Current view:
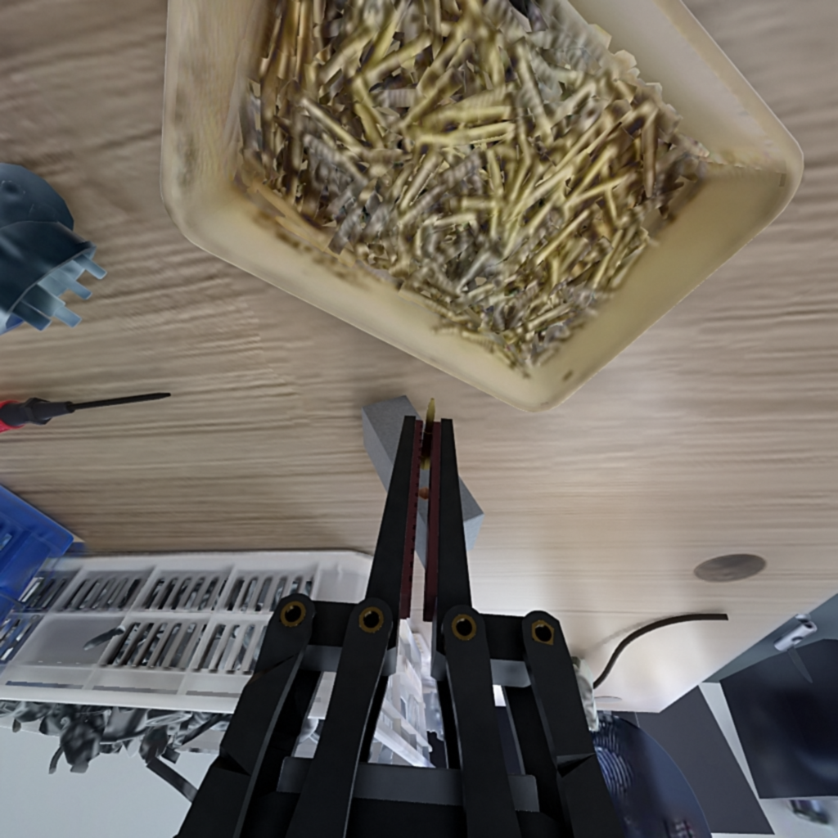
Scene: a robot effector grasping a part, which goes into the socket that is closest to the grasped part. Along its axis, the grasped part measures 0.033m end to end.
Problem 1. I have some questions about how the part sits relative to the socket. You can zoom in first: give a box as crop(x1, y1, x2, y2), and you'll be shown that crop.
crop(300, 380, 490, 570)
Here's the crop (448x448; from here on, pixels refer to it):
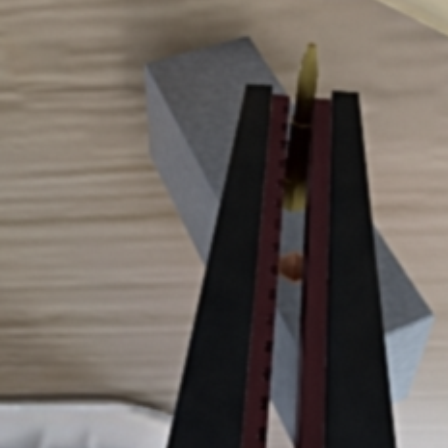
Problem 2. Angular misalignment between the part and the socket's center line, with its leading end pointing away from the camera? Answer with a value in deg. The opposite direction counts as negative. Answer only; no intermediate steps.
-16
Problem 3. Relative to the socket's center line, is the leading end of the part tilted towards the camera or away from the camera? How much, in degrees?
16° towards
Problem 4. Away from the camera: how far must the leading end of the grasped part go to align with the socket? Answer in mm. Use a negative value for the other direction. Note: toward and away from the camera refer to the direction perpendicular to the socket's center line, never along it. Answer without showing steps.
7.3
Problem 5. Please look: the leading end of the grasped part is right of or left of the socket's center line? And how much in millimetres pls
2.1 mm left
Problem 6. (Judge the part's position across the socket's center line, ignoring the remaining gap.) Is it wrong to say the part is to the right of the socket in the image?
Yes
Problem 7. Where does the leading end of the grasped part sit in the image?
(292, 202)
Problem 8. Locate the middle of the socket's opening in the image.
(295, 267)
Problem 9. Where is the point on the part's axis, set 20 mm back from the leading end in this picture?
(303, 110)
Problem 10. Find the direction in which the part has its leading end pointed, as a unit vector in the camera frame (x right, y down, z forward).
[-0.09, 0.87, 0.49]
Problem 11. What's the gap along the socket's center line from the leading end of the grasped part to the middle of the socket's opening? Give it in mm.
31.7 mm
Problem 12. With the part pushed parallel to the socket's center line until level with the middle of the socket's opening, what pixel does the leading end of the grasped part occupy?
(281, 294)
